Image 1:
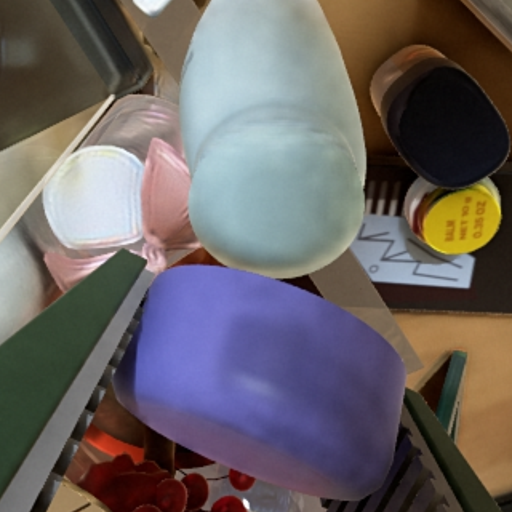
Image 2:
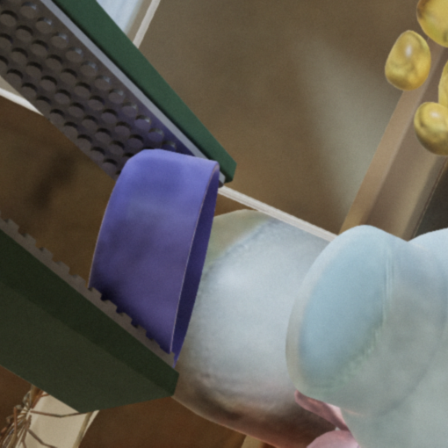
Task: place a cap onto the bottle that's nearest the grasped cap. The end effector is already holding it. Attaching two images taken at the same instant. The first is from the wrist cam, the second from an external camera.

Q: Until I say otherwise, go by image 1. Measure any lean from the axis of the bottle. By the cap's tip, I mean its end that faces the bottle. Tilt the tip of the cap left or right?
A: Left
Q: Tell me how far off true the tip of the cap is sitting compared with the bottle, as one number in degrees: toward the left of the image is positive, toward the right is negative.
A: -20°
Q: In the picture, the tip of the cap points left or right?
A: right
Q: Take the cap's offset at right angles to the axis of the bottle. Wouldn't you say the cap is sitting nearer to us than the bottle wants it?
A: No
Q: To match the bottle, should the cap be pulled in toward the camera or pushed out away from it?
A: Pulled in
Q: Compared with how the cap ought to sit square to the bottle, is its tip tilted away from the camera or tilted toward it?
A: Toward it
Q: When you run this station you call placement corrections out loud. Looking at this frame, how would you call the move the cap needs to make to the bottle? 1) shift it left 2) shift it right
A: 2
